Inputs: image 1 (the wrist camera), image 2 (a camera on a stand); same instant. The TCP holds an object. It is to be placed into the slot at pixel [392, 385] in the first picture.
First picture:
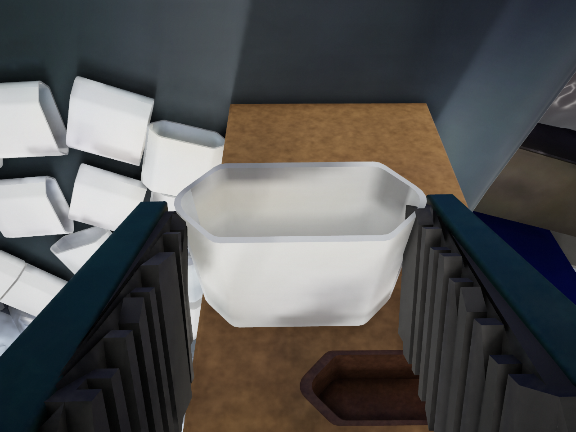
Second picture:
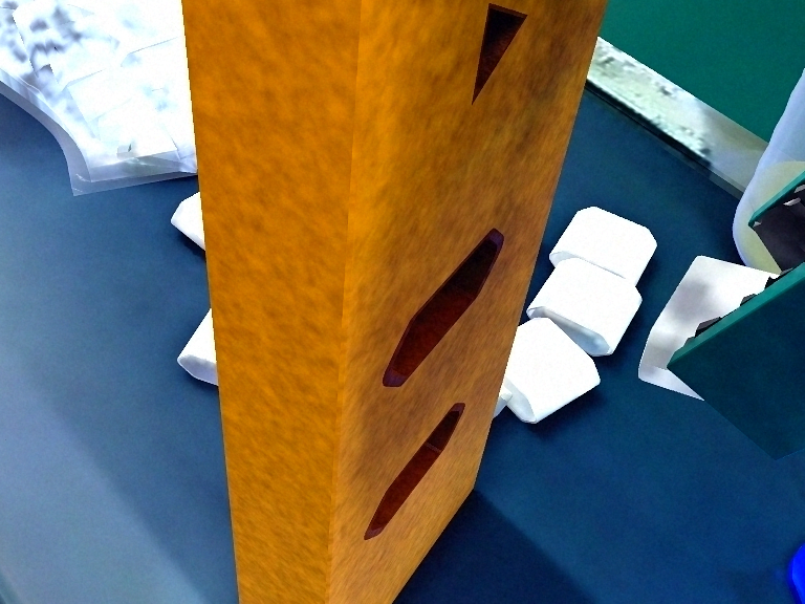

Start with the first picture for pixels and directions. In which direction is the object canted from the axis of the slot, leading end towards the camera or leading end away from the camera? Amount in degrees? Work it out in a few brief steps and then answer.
Leading end at [297, 294]
30 mm back along its center line: [300, 205]
If it were straight, that would be at [300, 168]
The difference has a component of 31.9 px towards the camera
At about 4.37 px/mm, that's 31.9 / 4.37 = 7.3 mm
Its tail end leans asin(7.3 / 30) = 14° that way, so its leading end points away from the camera
So: away, 14 degrees
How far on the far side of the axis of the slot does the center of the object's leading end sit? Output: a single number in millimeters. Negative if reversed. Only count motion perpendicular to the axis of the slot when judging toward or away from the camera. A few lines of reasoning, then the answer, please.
The first picture: leading end at [297, 294], slot at [392, 385]
The second picture: leading end at [672, 315], slot at [447, 306]
Let g be the gap along the axis, d the offset away from the first picture's camera, and s the offset to the right in the first picture
s ≈ -22.6 mm
In the first picture it looks 10.5 mm out along the axis: 0.52 g + 0.84 d + 0.14 s = 10.5
In the second picture it looks 39.3 mm out along the axis: 0.96 g + 0.16 d - 0.21 s = 39.3
Solving: g = 37.1 mm, d = -6.7 mm
So: -6.7
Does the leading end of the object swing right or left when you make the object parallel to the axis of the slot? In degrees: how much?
right, 3 degrees
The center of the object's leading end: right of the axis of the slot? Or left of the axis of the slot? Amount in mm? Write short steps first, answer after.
Leading end at [297, 294], slot at [392, 385]
Gap along the axis ≈ 37.0 mm
Pushed straight in, it lands at [295, 392]
Its miss has a component of 95.0 px left
Scale that way ≈ 4.21 px/mm
Offset = 95.0 / 4.21 = 22.6 mm
So: left, 22.6 mm
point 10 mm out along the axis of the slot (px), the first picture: [398, 362]
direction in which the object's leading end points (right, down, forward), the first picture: [0.00, 0.55, 0.84]
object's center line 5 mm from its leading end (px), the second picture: [697, 323]
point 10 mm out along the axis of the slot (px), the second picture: [492, 330]
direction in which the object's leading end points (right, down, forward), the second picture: [-0.83, -0.27, 0.48]
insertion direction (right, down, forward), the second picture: [-0.83, -0.46, 0.31]
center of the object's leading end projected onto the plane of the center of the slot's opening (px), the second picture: [507, 233]
